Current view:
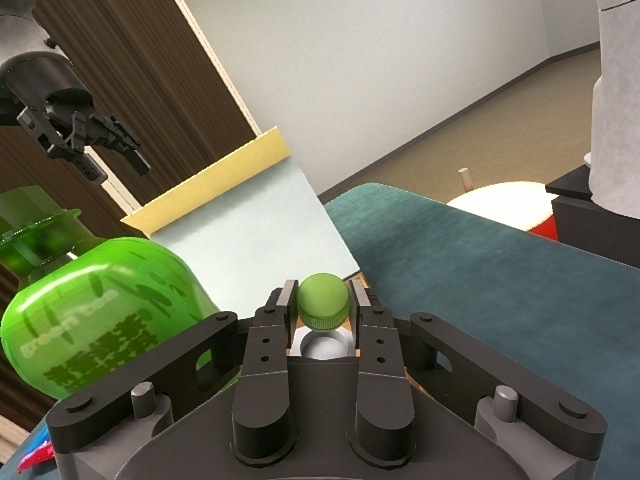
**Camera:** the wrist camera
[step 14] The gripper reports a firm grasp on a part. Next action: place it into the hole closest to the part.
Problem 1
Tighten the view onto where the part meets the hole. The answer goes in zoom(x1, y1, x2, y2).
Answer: zoom(250, 260, 380, 390)
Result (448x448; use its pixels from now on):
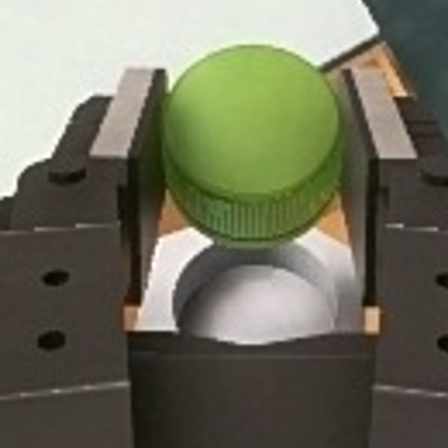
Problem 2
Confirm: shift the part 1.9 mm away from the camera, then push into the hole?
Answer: No. That move goes the wrong way. Tilt the part's tail end 17° away from the camera, pivoting on its leading end. Shift the part 1.9 mm towards the camera. Then push it straight in.
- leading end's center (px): (252, 164)
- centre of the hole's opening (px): (254, 298)
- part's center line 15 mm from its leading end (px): (252, 118)
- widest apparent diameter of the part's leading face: 176 px
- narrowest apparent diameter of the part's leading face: 159 px
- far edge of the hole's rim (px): (253, 233)
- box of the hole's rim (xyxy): [172, 233, 337, 373]
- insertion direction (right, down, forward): [0.02, 0.87, 0.50]
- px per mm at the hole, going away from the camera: 4.5
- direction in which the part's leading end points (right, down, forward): [0.02, 0.68, 0.73]
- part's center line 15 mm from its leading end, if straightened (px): (251, 97)
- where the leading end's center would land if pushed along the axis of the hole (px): (255, 289)
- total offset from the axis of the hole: 1.9 mm
